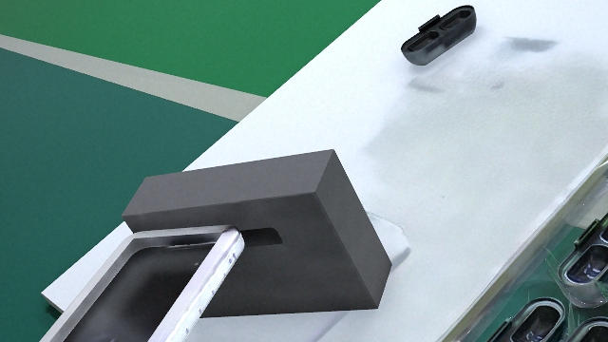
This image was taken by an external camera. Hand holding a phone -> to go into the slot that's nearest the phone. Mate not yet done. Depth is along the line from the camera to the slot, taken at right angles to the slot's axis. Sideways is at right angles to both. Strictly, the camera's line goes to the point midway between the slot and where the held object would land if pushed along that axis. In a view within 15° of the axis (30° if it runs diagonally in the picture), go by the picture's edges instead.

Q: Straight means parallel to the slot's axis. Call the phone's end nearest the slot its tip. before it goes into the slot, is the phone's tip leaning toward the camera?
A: no

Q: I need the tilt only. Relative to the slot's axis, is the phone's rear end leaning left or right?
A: Left

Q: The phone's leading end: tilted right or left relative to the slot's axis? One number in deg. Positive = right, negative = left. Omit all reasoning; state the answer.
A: +5

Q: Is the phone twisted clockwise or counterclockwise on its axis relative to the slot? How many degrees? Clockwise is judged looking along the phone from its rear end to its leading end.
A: Clockwise, 3 degrees

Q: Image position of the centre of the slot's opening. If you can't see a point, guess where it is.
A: (220, 241)

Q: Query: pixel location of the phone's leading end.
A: (188, 235)

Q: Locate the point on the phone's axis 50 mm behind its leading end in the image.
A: (147, 291)

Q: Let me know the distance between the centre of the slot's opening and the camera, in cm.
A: 52.1 cm

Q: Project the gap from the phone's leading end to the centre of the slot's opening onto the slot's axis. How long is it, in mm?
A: 3 mm

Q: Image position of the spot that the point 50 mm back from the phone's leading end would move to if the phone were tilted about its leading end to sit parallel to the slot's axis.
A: (151, 301)

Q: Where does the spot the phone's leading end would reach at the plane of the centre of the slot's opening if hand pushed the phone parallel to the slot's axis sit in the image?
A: (190, 231)
